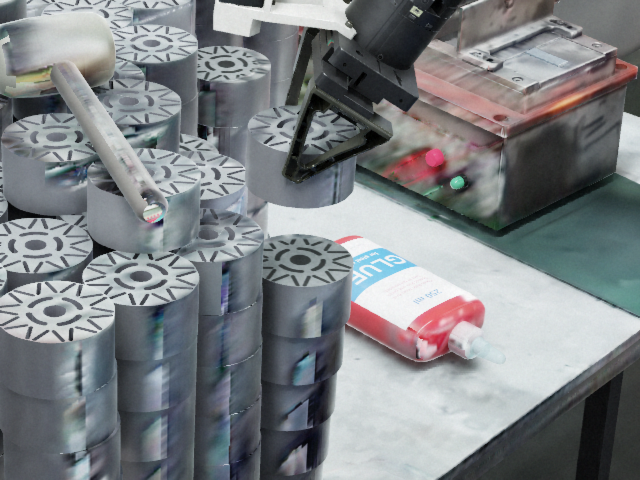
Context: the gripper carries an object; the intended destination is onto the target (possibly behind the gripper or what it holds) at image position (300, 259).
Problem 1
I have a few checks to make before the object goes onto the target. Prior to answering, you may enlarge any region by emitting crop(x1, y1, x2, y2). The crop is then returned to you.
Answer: crop(200, 80, 440, 320)
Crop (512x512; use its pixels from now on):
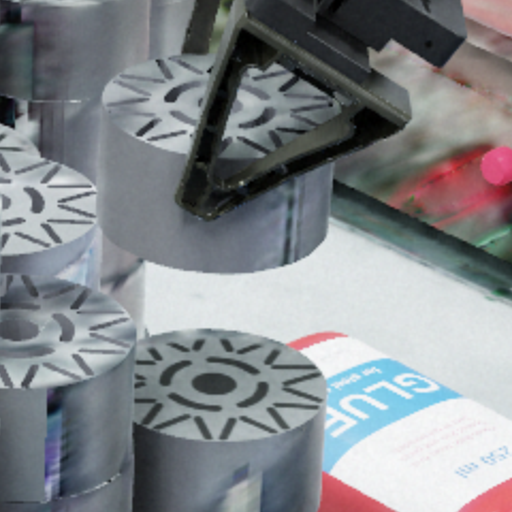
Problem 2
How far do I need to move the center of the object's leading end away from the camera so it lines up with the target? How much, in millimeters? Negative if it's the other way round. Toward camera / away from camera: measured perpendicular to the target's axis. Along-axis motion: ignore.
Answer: 0
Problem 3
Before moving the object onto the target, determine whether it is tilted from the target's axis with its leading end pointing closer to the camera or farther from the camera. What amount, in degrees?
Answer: 0°
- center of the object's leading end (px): [211, 218]
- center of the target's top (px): [214, 383]
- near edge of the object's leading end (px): [208, 273]
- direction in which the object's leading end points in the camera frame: [-0.07, 0.87, 0.48]
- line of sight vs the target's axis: 60°
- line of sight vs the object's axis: 63°
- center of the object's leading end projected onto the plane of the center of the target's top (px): [203, 382]
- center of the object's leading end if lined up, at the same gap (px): [222, 219]
